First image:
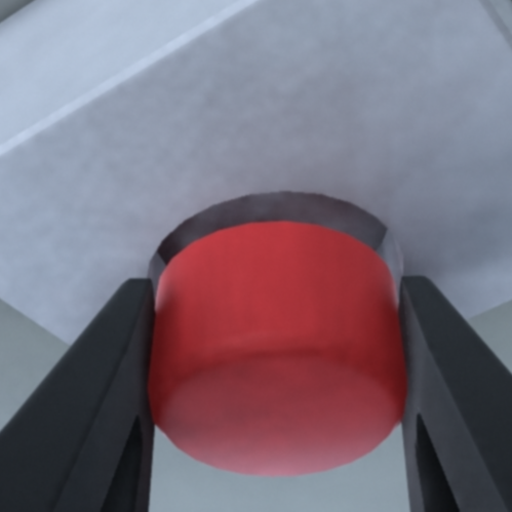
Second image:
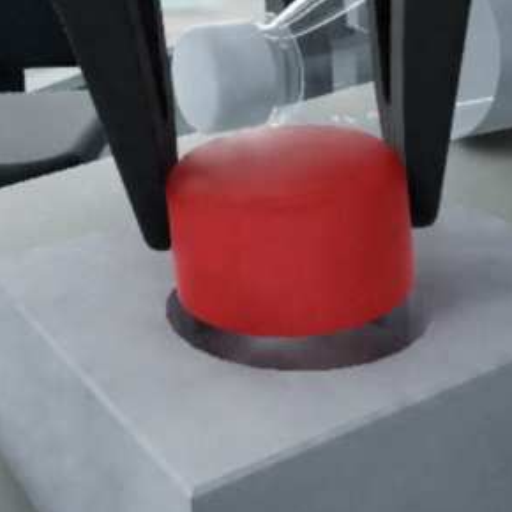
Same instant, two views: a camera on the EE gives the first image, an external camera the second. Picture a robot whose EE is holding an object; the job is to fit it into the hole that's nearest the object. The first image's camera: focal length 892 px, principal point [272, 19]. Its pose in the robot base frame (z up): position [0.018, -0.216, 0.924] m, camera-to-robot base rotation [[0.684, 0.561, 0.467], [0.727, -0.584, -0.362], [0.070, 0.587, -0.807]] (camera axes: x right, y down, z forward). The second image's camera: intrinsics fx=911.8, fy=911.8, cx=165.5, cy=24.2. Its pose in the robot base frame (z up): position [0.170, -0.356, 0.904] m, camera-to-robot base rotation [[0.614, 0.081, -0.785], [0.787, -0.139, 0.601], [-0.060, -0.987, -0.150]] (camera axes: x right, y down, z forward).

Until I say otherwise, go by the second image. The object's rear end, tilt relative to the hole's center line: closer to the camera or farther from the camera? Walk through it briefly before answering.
If it were straight, the object would be seen about 66° from end-on
It's seen about 64° from end-on
Its rear end leans 66 - 64 = 2° closer to the camera, so its leading end points farther from the camera
So: closer

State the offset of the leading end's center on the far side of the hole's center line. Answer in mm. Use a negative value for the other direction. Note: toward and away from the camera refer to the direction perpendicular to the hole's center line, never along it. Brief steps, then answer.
The second image: leading end at [293, 275], hole at [296, 301]
The first image: leading end at [276, 299], hole at [276, 280]
Let g be the gap along the axis, d the offset away from the second image's camera, and s the offset to the right in the second image
s ≈ -0.2 mm
In the second image it looks 3.2 mm out along the axis: 0.9 g + 0.43 d = 3.2
In the first image it looks 2.2 mm out along the axis: 0.79 g - 0.61 d + 0.05 s = 2.2
Solving: g = 3.3 mm, d = 0.6 mm
So: +0.6
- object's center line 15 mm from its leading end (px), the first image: [278, 412]
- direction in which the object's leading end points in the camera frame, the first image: [-0.01, -0.61, 0.79]
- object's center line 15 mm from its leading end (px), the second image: [282, 164]
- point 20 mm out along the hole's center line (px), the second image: [290, 150]
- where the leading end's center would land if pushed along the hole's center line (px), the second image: [294, 299]
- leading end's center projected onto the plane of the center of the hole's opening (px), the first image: [274, 278]
